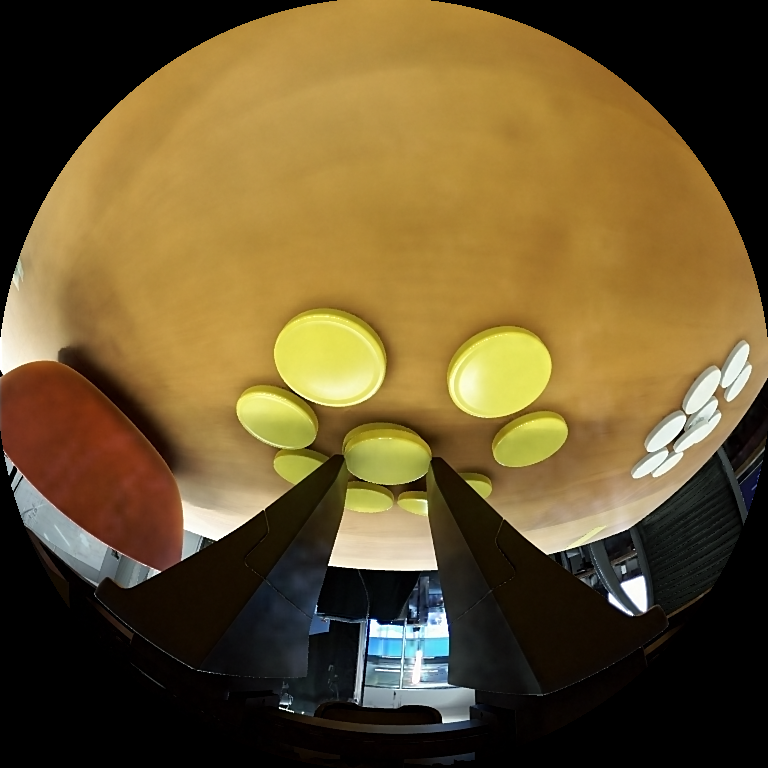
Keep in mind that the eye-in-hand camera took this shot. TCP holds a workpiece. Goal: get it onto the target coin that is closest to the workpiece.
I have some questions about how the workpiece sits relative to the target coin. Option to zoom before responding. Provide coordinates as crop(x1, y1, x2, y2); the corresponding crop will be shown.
crop(290, 340, 480, 530)
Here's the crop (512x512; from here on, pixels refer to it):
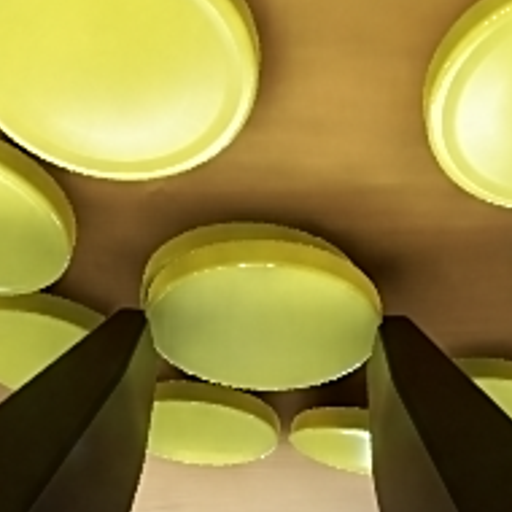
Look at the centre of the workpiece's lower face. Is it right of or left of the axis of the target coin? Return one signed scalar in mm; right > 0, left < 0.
+1.6
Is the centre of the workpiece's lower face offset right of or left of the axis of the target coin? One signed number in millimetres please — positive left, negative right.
-1.6
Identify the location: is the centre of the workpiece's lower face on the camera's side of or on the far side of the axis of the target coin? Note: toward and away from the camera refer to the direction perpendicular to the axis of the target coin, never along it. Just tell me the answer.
Camera's side
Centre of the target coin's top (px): (250, 315)
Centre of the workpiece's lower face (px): (263, 311)
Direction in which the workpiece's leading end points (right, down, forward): [0.05, -0.65, 0.76]
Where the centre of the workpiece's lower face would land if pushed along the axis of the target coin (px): (264, 303)
